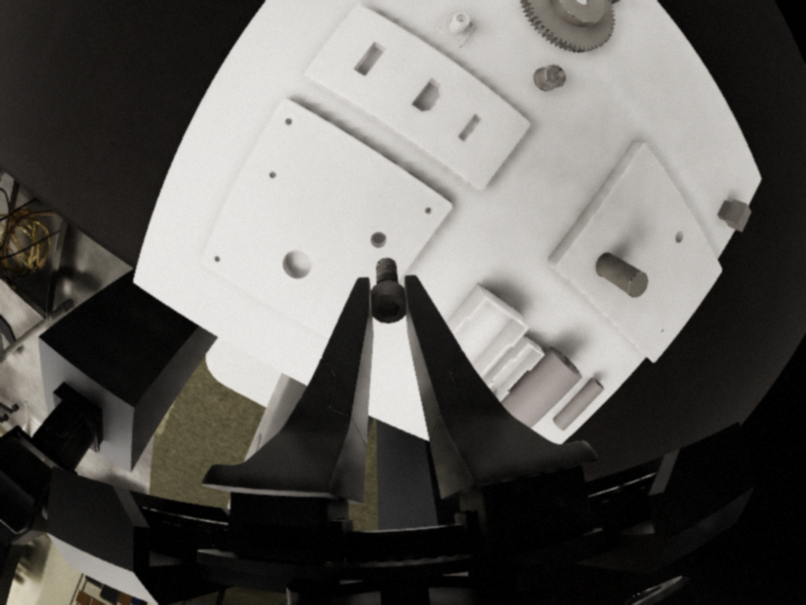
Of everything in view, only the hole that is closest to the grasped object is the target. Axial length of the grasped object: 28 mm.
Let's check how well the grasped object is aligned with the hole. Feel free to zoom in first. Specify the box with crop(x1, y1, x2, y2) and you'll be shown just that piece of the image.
crop(320, 190, 440, 310)
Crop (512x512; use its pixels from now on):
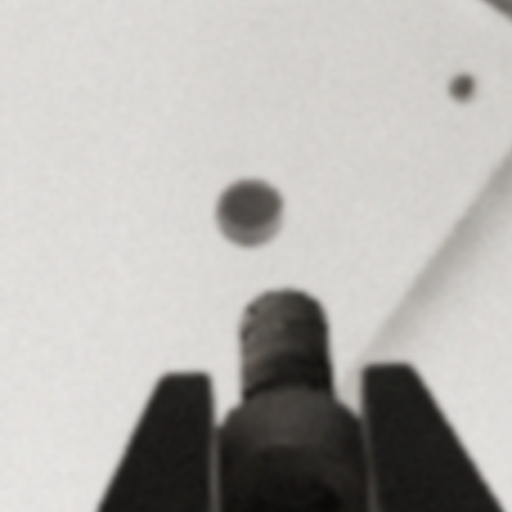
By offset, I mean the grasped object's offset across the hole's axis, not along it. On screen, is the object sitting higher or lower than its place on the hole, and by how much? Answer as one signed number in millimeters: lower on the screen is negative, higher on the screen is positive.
+4 mm
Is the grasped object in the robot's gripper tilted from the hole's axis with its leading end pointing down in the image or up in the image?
Up
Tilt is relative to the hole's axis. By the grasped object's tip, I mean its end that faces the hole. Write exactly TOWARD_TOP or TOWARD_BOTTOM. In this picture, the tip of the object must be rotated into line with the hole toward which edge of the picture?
TOWARD_BOTTOM
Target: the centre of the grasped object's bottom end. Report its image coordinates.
(283, 323)
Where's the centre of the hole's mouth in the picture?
(250, 213)
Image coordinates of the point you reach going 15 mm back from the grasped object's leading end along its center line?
(288, 414)
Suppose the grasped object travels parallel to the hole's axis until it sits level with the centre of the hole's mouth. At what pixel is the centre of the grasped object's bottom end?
(273, 183)
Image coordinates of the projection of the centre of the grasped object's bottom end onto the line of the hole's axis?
(251, 364)
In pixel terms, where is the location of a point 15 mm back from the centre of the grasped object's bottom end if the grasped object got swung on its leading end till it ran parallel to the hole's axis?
(287, 381)
